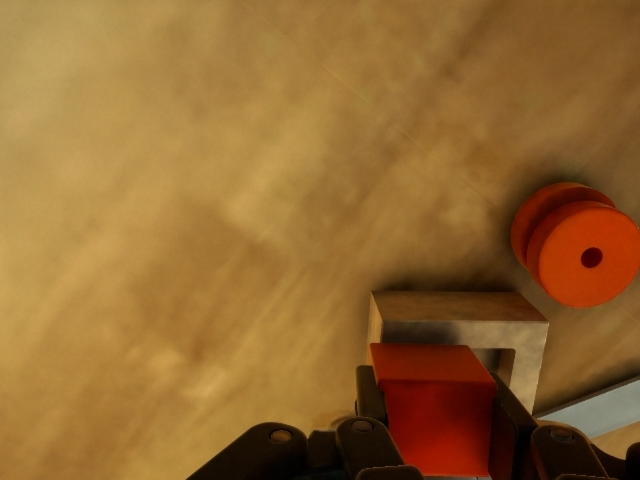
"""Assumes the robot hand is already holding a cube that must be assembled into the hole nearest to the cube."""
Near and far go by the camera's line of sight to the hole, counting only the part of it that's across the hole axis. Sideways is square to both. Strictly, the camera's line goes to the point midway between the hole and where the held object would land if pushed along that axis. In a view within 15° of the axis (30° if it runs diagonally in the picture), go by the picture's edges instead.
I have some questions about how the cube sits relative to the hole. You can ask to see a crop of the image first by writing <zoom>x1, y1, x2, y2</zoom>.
<zoom>210, 90, 600, 480</zoom>
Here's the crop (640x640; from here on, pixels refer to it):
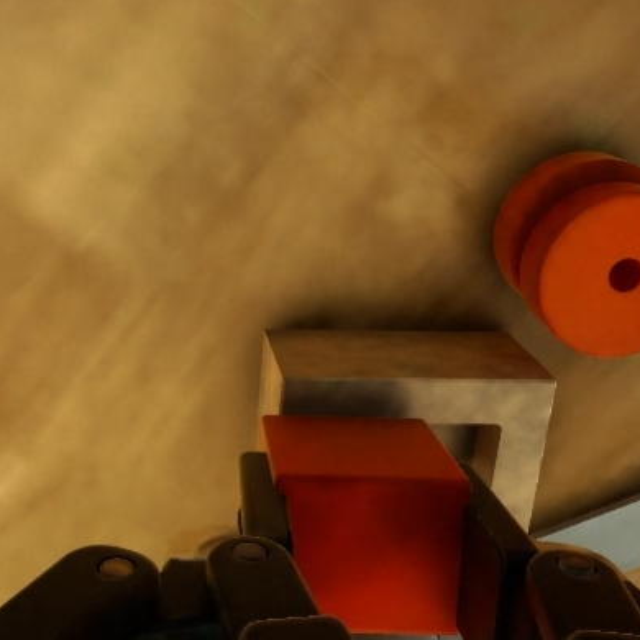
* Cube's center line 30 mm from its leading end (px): (367, 551)
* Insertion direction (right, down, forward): [-0.05, -0.31, 0.95]
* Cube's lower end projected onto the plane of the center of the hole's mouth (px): (334, 469)
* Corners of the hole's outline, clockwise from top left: (319, 422), (502, 424), (478, 561), (305, 561)
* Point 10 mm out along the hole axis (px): (416, 523)
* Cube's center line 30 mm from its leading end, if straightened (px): (379, 580)
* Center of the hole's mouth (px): (401, 494)
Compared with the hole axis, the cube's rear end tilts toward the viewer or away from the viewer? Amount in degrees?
Toward, 12°
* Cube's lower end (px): (339, 481)
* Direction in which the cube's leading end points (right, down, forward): [0.03, -0.13, 0.99]
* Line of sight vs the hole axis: 38°
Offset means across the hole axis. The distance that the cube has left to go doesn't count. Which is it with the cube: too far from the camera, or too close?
Too close to the camera, 12 mm.
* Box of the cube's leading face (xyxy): [256, 412, 424, 549]
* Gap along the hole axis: 4 mm
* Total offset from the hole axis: 16 mm
